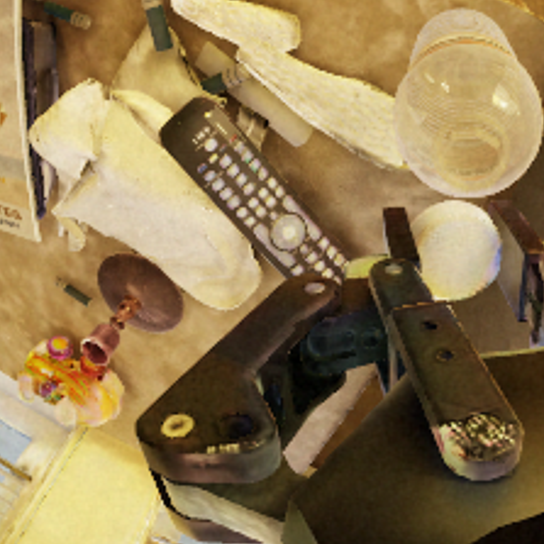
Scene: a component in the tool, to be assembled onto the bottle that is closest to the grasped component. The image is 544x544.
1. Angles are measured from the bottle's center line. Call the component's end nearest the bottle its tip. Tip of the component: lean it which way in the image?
Right
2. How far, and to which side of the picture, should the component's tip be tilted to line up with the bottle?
12° to the right
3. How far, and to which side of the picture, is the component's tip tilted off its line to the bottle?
12° to the left
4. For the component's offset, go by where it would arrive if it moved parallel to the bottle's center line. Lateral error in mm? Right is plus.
-7.8 mm
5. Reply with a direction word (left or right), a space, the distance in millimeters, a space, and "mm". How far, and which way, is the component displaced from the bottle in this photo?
left 7.8 mm
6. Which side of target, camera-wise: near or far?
Far.
